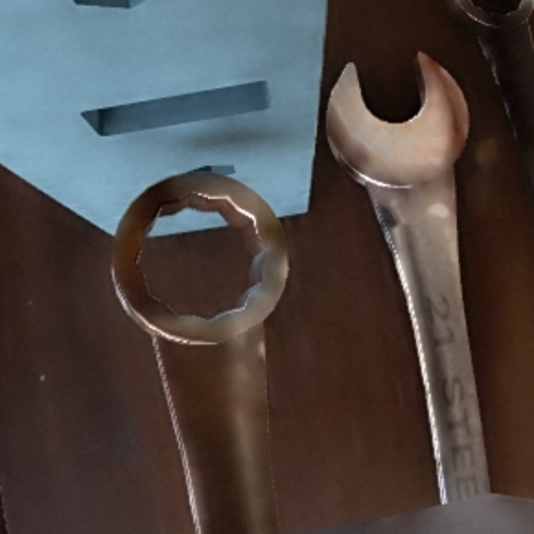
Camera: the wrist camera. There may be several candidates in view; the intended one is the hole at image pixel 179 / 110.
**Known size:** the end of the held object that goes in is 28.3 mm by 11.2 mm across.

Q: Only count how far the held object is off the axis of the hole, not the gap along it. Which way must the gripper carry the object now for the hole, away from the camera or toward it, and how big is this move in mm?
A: Toward the camera, 14.7 mm.
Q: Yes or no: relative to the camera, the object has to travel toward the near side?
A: Yes
